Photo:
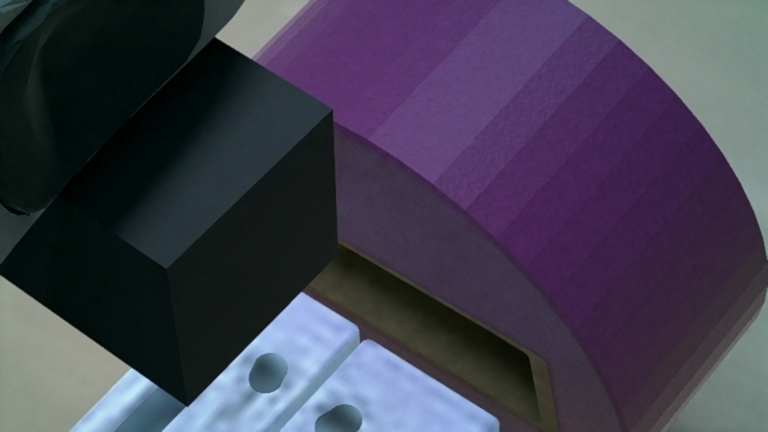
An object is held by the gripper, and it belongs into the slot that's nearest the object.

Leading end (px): (372, 361)
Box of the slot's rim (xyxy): [258, 195, 542, 426]
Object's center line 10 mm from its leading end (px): (338, 397)
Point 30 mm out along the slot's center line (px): (296, 422)
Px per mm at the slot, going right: 5.3
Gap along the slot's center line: 12 mm
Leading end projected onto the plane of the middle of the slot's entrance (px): (411, 317)
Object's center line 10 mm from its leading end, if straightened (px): (338, 399)

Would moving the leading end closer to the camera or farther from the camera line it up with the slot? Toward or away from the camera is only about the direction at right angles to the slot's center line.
Farther

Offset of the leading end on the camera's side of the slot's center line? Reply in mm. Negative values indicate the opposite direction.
2

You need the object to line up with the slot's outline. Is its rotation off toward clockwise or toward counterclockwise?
It's off toward clockwise.

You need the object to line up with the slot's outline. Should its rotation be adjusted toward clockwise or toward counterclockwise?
It should be adjusted toward counterclockwise.

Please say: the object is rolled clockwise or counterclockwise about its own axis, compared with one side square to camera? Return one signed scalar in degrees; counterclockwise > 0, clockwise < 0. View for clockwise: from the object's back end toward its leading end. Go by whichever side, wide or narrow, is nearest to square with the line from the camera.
22.1

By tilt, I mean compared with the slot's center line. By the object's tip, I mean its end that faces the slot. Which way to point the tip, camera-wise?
Toward the camera.

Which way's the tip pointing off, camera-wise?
Away from the camera.

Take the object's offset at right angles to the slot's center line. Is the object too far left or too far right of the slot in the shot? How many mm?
Right, 3 mm

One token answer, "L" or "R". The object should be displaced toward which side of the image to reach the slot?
L
